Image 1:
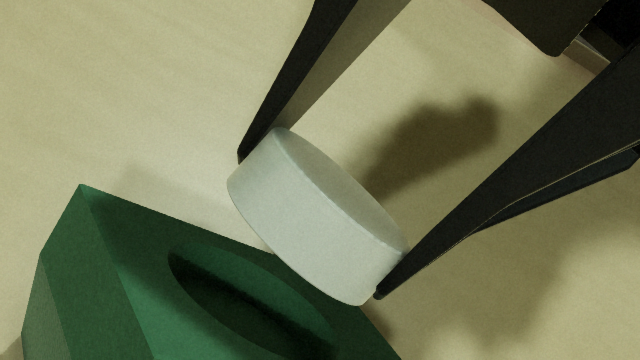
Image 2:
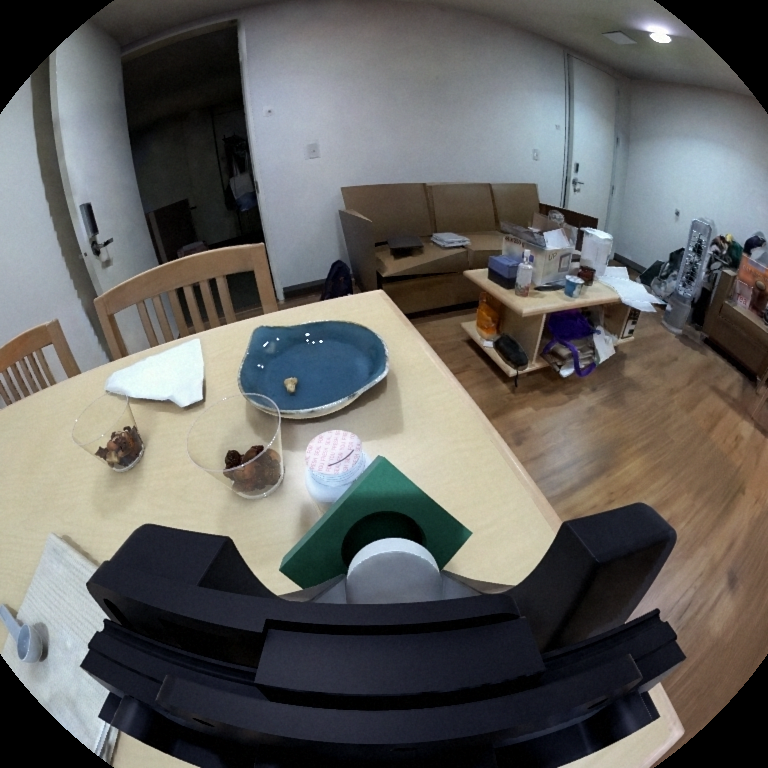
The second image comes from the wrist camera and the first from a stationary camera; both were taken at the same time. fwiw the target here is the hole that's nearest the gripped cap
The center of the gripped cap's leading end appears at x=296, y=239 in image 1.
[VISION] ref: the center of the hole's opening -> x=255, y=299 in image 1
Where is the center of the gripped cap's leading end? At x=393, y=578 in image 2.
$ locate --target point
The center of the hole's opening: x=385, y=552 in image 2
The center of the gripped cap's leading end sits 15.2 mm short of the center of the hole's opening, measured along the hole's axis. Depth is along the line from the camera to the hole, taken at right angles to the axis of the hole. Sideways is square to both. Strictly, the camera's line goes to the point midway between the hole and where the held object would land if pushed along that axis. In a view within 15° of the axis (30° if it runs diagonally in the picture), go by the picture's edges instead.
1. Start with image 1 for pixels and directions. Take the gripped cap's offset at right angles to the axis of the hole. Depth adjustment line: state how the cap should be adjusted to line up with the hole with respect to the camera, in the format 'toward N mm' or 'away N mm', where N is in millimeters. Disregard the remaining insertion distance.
toward 9.1 mm

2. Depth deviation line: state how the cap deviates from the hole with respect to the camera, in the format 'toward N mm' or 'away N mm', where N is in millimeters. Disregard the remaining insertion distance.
away 9.1 mm
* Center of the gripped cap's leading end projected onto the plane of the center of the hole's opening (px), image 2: x=387, y=567
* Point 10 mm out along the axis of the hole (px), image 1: x=277, y=265
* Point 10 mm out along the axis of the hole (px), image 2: x=388, y=558
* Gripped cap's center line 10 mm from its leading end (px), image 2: x=393, y=587
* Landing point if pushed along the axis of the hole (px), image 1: x=264, y=290
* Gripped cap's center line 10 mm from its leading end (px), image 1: x=324, y=209
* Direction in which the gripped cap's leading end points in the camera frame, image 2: [0.00, 0.14, 0.99]
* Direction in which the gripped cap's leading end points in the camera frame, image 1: [-0.66, 0.73, 0.18]
